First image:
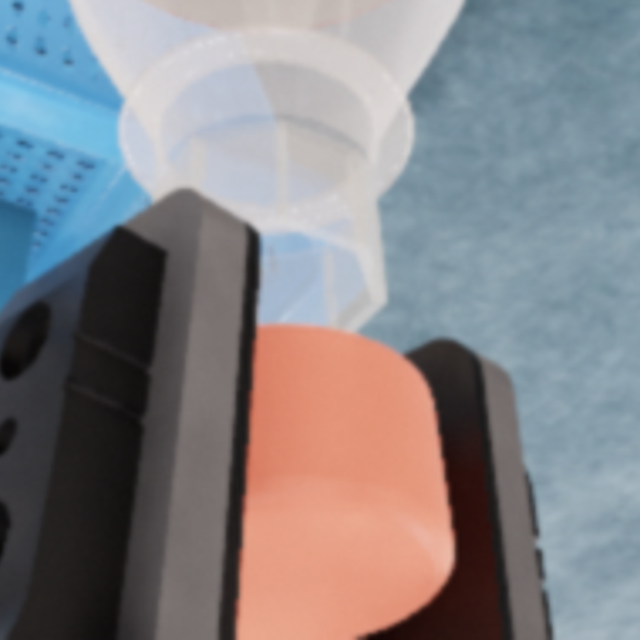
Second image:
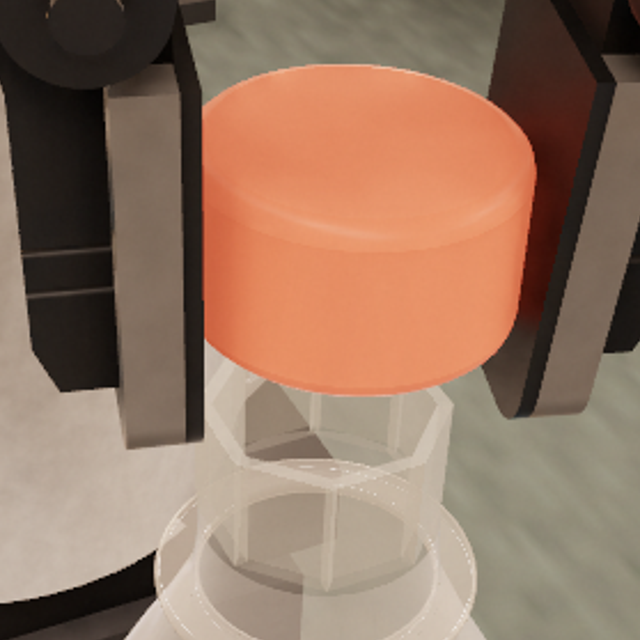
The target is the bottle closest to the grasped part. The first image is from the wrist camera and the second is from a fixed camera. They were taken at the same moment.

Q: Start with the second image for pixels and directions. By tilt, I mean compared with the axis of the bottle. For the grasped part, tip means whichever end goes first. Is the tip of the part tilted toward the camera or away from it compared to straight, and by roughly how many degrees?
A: Toward the camera, 2°
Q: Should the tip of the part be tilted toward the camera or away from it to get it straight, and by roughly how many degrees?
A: Away from the camera, 2°
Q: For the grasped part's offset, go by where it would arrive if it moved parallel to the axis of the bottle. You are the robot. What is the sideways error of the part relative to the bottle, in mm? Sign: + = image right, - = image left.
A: +1.6 mm
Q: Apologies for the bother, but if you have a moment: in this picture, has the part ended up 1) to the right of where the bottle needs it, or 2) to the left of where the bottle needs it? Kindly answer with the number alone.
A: 1
